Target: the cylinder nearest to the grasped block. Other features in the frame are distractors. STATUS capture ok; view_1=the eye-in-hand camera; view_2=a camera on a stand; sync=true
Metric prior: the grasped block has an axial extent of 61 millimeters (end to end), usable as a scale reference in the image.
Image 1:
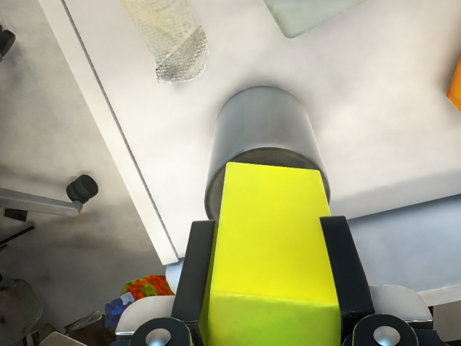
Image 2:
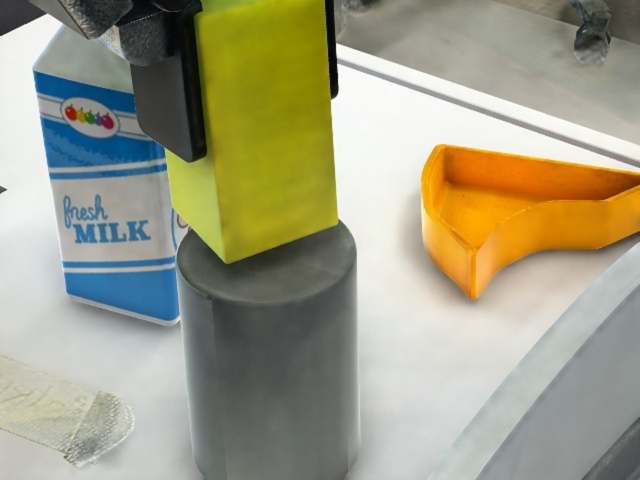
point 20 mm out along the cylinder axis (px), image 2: (260, 178)
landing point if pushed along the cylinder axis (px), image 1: (267, 192)
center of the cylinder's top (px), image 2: (264, 250)
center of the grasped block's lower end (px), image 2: (254, 217)
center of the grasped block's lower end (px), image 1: (268, 204)
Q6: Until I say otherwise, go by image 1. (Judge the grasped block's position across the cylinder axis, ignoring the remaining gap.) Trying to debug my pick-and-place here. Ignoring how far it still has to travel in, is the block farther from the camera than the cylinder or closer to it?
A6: Closer
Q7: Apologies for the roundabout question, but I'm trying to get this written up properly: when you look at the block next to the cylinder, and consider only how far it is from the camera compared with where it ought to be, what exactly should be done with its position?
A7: Move it farther from the camera
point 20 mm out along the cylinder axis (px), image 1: (269, 236)
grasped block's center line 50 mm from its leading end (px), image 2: (235, 23)
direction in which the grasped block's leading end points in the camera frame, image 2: [0.06, 0.83, 0.55]
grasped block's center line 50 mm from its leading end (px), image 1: (272, 313)
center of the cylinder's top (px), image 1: (267, 201)
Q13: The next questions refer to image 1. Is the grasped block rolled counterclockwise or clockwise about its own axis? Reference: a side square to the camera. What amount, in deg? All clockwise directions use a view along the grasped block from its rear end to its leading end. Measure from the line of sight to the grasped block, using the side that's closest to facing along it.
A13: clockwise, 8.5 degrees
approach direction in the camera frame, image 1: [0.03, -0.48, 0.88]
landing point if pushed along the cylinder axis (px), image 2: (256, 243)
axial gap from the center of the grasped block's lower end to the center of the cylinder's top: 0.76 cm
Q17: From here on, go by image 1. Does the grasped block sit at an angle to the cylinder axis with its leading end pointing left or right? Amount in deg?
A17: right, 1.0 degrees
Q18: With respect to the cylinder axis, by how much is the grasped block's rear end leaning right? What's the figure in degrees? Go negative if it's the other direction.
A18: -1.0
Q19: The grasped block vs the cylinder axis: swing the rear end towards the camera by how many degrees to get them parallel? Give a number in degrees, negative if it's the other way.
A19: -1.5
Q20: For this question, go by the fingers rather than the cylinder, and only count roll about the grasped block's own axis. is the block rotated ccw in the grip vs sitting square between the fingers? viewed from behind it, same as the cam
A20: no
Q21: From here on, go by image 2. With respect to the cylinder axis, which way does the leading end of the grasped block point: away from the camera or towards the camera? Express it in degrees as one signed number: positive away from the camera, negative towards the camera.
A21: -0.6
